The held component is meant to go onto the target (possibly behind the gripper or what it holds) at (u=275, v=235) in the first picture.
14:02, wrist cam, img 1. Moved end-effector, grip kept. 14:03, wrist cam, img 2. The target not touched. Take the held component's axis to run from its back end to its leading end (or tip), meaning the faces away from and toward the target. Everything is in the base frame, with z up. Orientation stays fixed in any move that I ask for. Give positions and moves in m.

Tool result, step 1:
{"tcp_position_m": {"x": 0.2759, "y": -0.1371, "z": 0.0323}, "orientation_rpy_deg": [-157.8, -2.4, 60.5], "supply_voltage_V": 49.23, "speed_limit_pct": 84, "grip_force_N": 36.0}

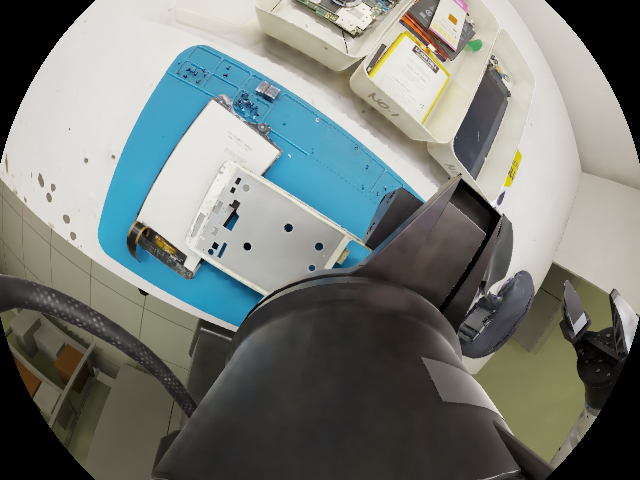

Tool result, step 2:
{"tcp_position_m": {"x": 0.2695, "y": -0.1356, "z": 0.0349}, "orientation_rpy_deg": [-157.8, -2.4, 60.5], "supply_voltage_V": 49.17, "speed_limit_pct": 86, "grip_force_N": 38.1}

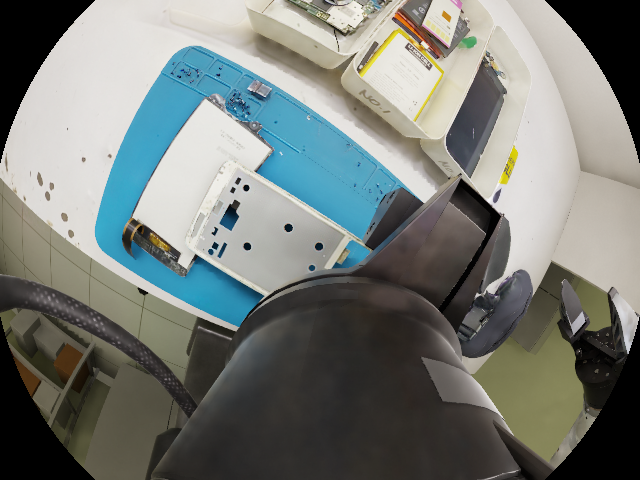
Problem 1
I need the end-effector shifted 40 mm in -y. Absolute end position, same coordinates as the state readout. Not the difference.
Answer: {"x": 0.2695, "y": -0.1756, "z": 0.0349}
